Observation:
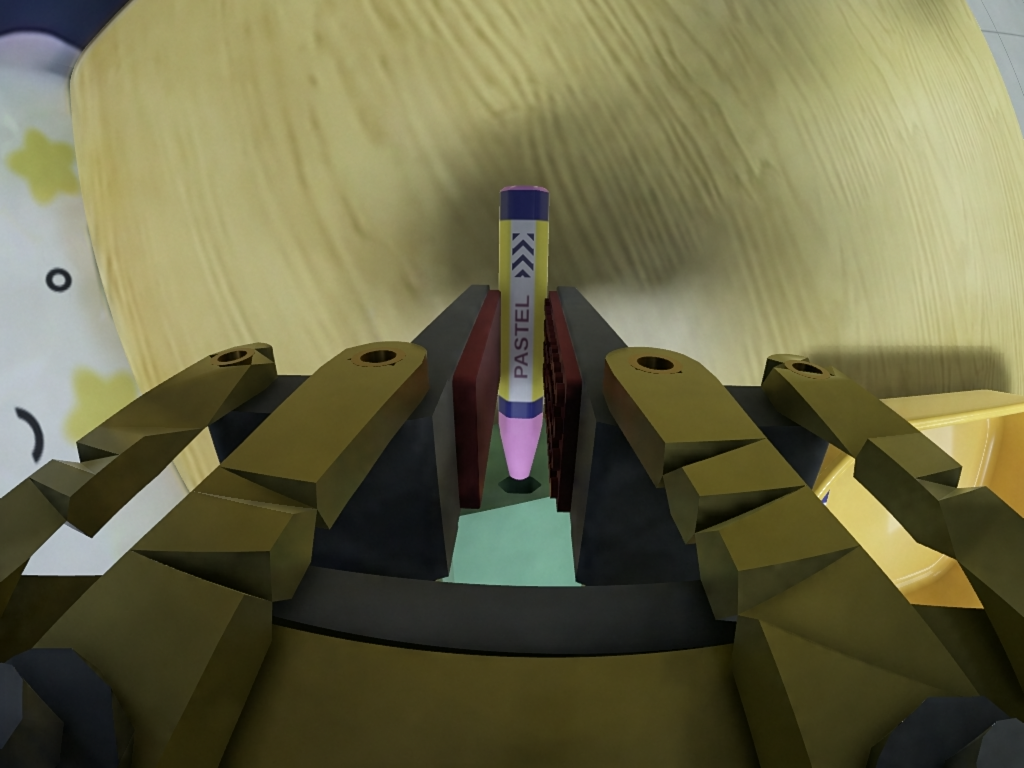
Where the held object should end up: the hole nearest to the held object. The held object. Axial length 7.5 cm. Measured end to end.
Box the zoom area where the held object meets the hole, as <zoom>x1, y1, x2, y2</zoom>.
<zoom>380, 310, 590, 520</zoom>
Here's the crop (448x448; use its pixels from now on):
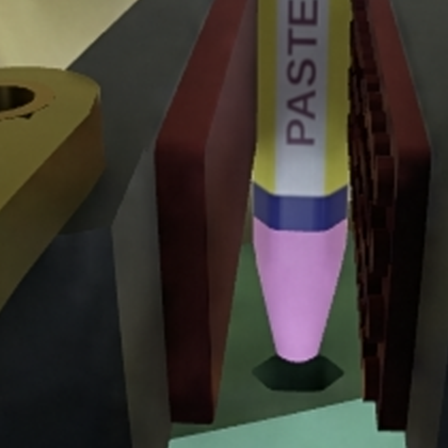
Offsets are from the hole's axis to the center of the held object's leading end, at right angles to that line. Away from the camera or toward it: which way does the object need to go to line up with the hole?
away
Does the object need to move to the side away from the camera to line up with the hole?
Yes
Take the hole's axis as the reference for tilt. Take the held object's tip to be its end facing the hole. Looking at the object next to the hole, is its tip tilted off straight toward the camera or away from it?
Its tip is tilted off away from the camera.
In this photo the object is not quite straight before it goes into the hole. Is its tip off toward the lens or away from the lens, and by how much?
Away from the lens, 4.3°
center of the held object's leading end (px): [297, 354]
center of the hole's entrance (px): [297, 372]
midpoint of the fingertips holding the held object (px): [303, 52]
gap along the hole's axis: 4 mm
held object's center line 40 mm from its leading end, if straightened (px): [298, 43]
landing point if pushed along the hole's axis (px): [296, 382]
